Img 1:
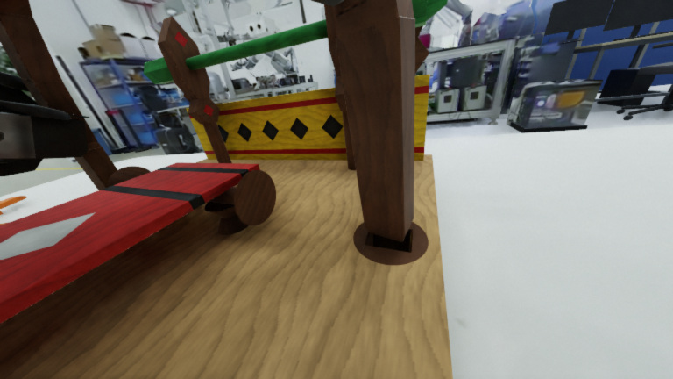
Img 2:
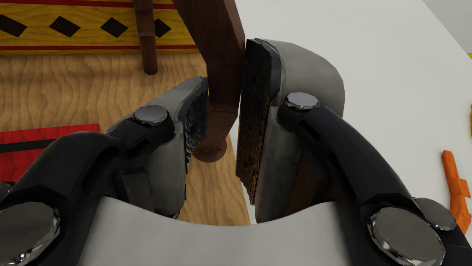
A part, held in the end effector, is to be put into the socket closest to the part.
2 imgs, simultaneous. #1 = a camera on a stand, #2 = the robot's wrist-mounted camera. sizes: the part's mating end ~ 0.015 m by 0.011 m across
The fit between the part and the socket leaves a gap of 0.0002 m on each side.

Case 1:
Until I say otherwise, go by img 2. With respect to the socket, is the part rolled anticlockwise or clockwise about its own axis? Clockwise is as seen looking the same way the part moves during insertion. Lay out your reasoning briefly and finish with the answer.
Across its bottom, its midline runs from [199, 142] to [218, 143]
Matched to the socket, that would run from [199, 143] to [218, 141]
So it's rolled about 12° clockwise
Final answer: clockwise

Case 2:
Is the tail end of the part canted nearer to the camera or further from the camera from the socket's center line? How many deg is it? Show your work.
If it were straight, the part would be seen about 24° from end-on
It's seen about 19° from end-on
Its tail end leans 24 - 19 = 5° nearer to the camera, so its bottom points further from the camera
Final answer: nearer, 5°
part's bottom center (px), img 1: [389, 230]
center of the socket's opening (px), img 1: [389, 236]
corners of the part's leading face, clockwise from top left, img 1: [377, 218], [411, 226], [403, 244], [368, 233]
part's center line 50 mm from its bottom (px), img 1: [379, 85]
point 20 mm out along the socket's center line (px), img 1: [388, 191]
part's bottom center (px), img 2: [209, 142]
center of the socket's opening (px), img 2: [208, 144]
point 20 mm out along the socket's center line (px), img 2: [212, 133]
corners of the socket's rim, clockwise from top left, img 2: [196, 138], [217, 135], [220, 150], [198, 153]
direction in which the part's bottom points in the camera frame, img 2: [-0.21, 0.34, 0.92]
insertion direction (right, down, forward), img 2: [-0.23, 0.42, 0.88]
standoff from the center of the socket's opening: 3.4 mm
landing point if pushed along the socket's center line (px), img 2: [208, 144]
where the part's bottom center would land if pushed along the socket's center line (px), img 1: [389, 236]

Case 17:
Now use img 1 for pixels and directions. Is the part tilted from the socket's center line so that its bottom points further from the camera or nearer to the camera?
further

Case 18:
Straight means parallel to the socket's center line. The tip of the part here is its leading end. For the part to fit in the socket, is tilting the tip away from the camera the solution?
No

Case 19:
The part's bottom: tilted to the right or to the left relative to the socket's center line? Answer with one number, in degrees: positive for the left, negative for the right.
-3

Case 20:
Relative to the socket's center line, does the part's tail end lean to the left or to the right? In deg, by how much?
left, 3°
